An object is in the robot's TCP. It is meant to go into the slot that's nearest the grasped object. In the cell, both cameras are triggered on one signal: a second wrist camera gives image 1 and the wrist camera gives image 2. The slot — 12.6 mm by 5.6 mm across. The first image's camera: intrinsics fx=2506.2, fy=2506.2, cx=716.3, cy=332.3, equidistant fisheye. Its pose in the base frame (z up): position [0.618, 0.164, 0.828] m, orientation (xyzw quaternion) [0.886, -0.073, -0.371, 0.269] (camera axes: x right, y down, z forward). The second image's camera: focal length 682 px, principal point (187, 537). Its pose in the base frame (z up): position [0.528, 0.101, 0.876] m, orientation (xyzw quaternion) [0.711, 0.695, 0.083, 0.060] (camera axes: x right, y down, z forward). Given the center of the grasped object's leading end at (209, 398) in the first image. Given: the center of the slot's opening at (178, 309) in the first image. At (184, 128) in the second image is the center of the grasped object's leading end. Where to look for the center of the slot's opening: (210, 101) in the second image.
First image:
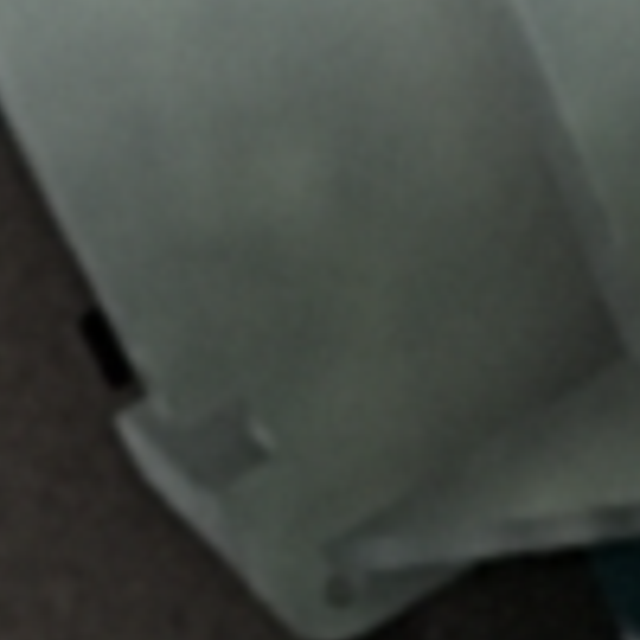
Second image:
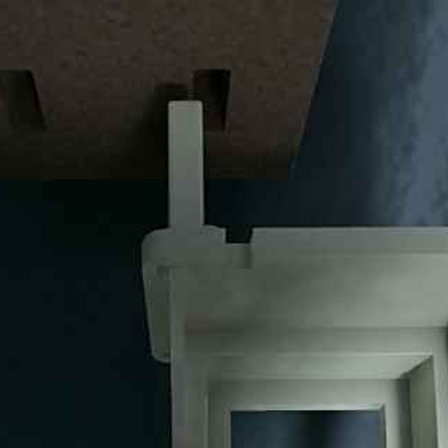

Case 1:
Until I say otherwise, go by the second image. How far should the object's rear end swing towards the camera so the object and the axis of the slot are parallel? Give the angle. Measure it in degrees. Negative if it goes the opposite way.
1
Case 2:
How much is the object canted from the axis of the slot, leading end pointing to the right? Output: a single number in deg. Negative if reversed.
1
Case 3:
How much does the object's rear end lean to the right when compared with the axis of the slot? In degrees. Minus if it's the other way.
-1
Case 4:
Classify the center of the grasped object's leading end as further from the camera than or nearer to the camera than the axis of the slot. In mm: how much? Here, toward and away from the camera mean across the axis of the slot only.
2 mm nearer
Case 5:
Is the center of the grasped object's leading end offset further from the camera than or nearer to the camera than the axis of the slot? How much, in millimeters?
2 mm nearer
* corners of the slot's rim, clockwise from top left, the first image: (74, 319), (245, 225), (279, 299), (111, 393)
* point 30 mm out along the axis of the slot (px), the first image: (333, 441)
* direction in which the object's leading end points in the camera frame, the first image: [-0.49, -0.25, 0.83]
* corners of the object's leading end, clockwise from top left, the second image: (167, 98), (202, 98), (200, 154), (169, 154)
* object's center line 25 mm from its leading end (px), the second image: (186, 282)
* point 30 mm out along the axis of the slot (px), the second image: (216, 281)
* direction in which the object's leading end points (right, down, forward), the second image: [-0.01, -0.99, 0.12]
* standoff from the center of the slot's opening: 6 mm
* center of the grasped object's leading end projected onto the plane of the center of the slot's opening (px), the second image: (183, 94)
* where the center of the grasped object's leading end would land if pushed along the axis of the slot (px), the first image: (184, 375)
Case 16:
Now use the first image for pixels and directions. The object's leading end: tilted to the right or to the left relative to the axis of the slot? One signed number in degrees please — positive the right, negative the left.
-1
